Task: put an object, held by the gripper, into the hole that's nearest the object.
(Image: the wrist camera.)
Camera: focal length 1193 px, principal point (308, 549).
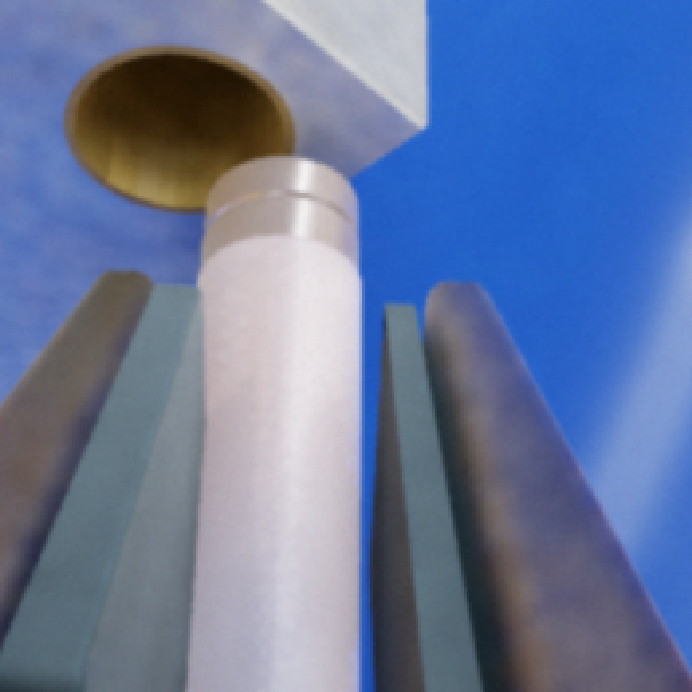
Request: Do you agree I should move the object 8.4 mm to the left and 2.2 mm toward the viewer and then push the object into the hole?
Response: Yes. It's already straight, so go ahead.
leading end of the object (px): (283, 194)
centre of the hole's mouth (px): (180, 136)
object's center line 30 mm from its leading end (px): (259, 542)
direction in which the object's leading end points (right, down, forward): [0.04, -0.92, 0.39]
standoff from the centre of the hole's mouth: 2.7 mm
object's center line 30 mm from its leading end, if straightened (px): (264, 538)
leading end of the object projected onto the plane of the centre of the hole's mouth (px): (284, 167)
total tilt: 2°
